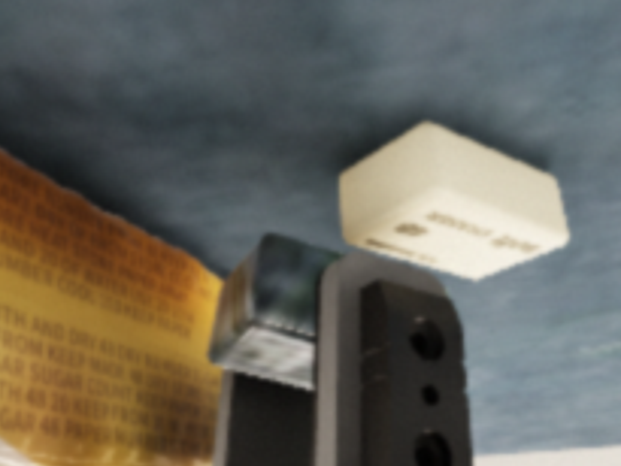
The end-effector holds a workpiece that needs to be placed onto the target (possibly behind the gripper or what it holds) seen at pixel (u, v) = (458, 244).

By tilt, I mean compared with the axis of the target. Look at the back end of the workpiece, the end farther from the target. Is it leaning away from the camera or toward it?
Toward it
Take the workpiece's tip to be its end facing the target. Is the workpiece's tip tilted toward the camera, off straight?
No.
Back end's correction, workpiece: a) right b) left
a
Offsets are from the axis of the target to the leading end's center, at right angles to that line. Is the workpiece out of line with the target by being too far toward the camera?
Yes
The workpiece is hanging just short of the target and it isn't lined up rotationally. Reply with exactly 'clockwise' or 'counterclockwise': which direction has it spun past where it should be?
counterclockwise
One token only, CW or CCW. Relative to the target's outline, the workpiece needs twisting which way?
CW
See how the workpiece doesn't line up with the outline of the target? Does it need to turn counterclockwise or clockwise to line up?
clockwise
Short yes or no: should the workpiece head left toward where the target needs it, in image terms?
No
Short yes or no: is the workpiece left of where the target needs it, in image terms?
Yes
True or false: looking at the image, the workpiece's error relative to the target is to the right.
False
